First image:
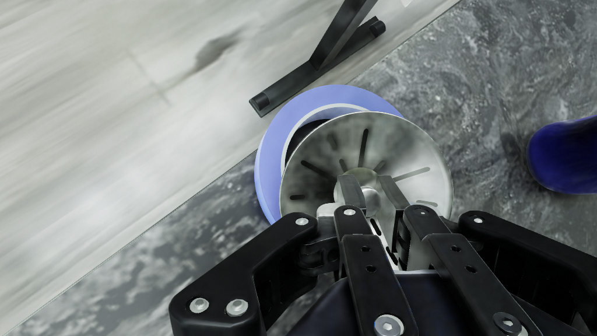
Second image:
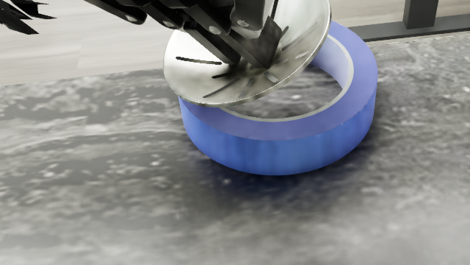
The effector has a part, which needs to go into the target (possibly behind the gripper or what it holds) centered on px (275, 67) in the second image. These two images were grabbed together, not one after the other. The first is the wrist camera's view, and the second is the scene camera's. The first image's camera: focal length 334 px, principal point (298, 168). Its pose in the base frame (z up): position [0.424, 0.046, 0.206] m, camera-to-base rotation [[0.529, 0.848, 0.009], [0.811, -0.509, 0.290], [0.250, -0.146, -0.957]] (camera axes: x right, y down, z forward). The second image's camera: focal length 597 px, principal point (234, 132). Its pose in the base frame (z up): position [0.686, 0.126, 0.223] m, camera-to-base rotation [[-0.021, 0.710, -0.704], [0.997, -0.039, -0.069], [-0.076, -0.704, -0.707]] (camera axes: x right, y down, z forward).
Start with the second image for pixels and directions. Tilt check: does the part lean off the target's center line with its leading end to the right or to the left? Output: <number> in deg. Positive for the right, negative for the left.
19

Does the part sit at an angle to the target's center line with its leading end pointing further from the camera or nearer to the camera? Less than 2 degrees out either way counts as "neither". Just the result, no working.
Further

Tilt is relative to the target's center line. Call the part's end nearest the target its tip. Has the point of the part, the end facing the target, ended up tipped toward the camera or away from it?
Away from it

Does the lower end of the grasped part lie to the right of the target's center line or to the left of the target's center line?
Left

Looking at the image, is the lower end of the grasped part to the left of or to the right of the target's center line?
Left

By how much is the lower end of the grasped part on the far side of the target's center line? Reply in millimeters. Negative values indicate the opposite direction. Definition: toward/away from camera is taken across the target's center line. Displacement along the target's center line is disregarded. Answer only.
-11.9

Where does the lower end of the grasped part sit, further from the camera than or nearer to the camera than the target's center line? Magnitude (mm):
Nearer, 11.9 mm

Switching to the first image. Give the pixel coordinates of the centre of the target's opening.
(348, 169)

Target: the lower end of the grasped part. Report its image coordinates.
(359, 192)

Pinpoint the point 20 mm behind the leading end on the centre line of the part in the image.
(368, 201)

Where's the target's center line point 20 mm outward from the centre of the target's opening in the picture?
(362, 164)

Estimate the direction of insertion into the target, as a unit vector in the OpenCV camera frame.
[-0.25, 0.15, 0.96]

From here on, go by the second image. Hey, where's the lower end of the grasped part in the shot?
(256, 57)

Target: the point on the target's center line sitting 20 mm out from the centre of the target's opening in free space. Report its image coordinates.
(273, 36)

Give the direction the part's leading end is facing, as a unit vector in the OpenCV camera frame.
[0.40, 0.57, 0.72]

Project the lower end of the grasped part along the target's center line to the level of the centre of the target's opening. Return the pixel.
(258, 83)

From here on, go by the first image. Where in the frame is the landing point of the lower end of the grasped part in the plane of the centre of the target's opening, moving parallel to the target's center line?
(347, 195)
